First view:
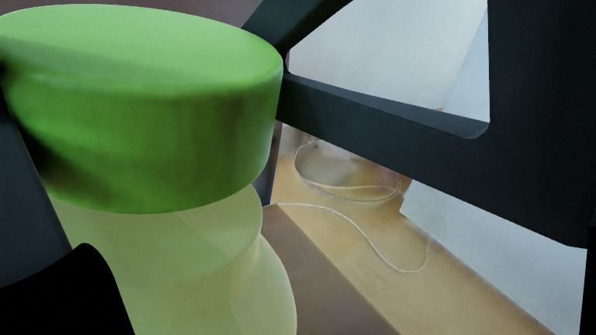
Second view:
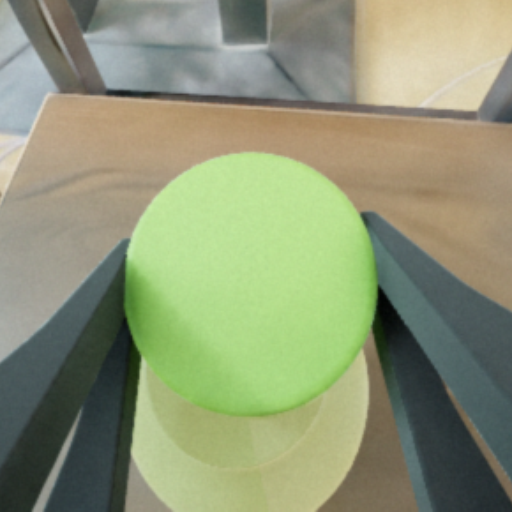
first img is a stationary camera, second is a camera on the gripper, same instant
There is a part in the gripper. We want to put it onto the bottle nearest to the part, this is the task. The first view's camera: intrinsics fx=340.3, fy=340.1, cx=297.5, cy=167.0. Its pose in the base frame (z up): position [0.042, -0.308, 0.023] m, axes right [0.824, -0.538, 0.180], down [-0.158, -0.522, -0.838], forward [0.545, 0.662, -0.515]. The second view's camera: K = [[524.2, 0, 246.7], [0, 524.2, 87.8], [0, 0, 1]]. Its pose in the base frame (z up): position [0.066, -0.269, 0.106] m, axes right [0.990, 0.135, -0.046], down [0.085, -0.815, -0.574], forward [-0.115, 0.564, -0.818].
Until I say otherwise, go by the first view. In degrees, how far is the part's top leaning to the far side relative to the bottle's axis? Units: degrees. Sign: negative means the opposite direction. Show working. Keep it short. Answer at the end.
If it were straight, the part would be seen about 61° from end-on
It's seen about 59° from end-on
Its top leans 61 - 59 = 2° to the near side, so its lower end points to the far side
Final answer: -2
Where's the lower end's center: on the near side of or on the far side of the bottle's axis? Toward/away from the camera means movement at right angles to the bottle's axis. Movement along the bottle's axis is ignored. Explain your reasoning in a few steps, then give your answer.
Lower end at (157, 140), bottle at (159, 202)
Gap along the axis ≈ 7.3 mm
Pushed straight on, it lands at (158, 168)
Its miss has a component of 33.6 px to the far side
Scale that way ≈ 2.74 px/mm
Offset = 33.6 / 2.74 = 12.3 mm
Final answer: Far side
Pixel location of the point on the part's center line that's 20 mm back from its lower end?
(154, 46)
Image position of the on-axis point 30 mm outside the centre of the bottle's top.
(154, 49)
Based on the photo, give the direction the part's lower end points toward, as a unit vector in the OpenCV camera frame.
[-0.19, 0.82, 0.54]
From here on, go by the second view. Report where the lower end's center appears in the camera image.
(254, 291)
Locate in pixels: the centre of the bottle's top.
(235, 354)
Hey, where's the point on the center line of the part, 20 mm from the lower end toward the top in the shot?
(248, 268)
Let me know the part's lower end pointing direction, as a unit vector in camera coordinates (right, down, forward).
[0.06, 0.55, 0.83]
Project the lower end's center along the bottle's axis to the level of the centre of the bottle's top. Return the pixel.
(255, 299)
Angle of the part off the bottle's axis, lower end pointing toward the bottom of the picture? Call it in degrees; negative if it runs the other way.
-2
